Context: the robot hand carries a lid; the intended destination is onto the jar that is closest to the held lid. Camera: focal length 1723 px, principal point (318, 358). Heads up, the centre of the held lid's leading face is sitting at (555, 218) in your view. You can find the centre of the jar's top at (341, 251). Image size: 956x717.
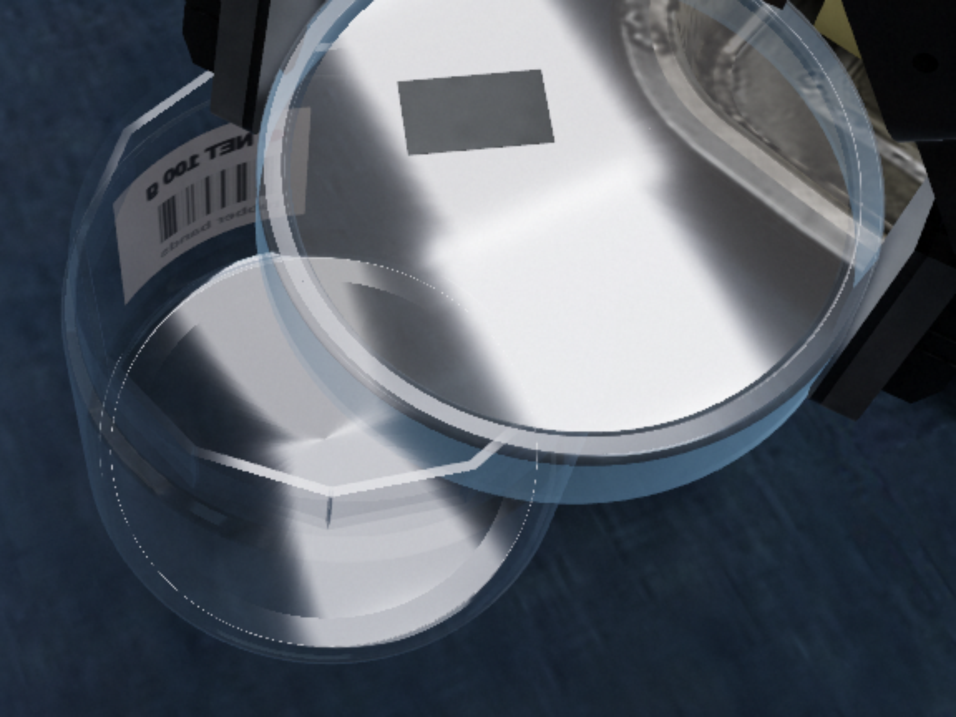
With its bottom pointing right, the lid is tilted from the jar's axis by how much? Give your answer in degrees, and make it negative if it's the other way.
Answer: 0
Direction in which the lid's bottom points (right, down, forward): [-0.01, 0.39, 0.92]
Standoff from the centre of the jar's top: 9.0 mm
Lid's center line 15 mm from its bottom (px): (571, 165)
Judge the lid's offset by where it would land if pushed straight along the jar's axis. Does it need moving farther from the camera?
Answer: No.
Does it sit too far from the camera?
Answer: Yes.
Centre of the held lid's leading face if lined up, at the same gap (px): (344, 217)
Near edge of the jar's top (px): (286, 489)
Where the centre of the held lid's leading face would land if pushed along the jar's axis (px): (545, 252)
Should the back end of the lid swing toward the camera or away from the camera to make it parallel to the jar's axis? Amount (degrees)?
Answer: Away, 5 deg
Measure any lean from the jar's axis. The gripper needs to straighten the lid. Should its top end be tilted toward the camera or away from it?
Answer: away
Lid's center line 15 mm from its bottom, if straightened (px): (573, 157)
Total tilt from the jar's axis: 5 deg
